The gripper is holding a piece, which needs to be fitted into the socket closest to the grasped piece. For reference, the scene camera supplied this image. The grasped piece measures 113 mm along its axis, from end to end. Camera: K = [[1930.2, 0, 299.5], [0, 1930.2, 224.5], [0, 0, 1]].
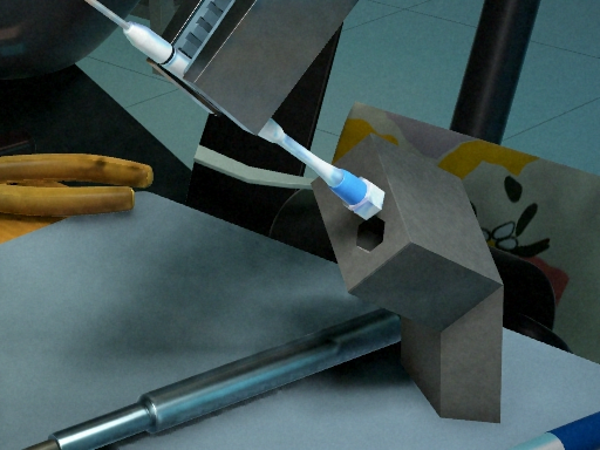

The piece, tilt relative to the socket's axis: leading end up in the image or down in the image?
down

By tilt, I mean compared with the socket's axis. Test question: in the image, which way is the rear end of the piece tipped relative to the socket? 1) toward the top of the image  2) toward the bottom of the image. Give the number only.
1

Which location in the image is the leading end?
[370, 203]

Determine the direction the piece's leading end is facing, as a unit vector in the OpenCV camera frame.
[0.61, 0.42, 0.67]

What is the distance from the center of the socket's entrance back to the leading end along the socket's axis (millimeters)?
4.3 mm

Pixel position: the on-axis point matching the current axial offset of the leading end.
[359, 228]

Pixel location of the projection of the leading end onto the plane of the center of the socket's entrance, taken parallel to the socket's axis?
[381, 208]
